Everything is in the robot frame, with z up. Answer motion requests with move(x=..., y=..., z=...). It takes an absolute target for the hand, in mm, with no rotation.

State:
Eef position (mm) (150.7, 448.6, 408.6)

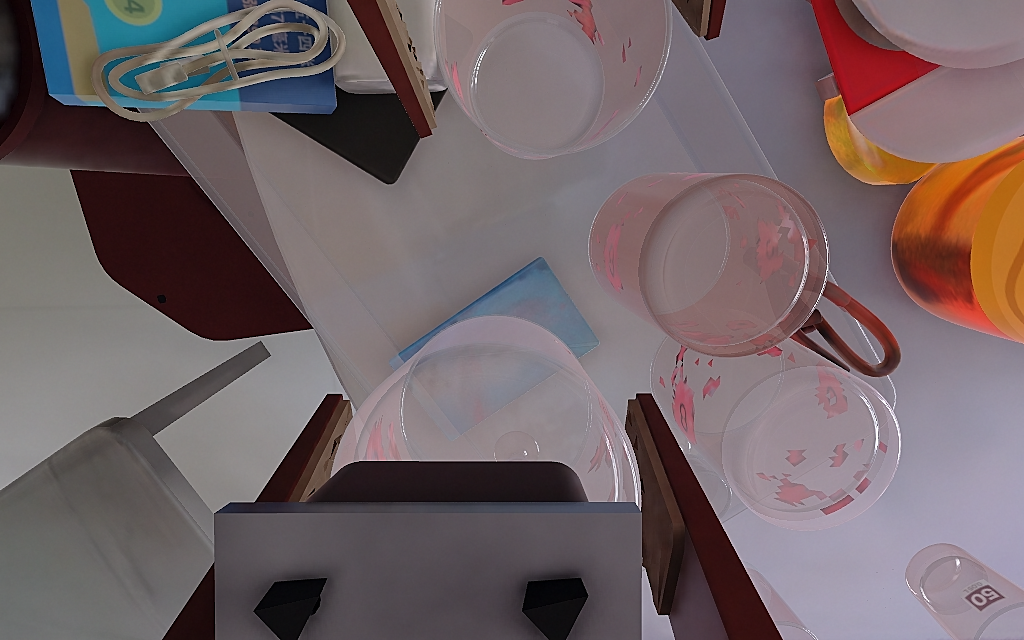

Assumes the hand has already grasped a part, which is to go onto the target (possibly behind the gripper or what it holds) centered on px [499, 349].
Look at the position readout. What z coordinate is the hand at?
408.6 mm
